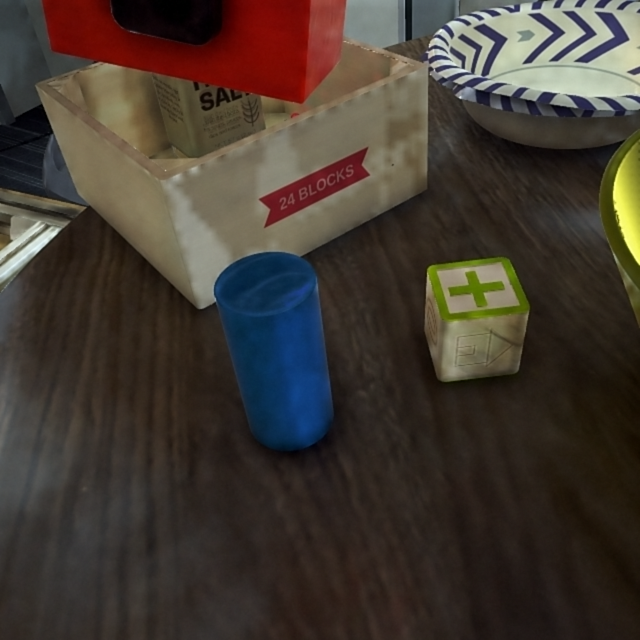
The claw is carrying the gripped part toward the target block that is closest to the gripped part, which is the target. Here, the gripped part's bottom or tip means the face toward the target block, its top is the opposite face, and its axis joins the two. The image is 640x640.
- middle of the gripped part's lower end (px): (200, 57)
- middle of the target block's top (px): (264, 281)
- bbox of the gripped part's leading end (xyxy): [48, 17, 341, 106]
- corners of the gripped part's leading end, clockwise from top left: (48, 52), (117, 17), (341, 61), (302, 106)
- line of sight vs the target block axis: 52 degrees
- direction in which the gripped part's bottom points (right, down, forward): [-0.09, 0.75, 0.65]
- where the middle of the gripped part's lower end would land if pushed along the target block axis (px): (244, 265)
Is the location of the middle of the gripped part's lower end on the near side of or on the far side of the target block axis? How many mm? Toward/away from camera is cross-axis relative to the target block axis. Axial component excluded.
far side, 9.5 mm
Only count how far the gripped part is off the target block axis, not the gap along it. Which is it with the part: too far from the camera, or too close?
Too far from the camera, 9.5 mm.
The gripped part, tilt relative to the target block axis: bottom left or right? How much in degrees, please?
left, 10 degrees
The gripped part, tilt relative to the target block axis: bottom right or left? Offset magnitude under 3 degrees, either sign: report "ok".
left
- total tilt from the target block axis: 10 degrees
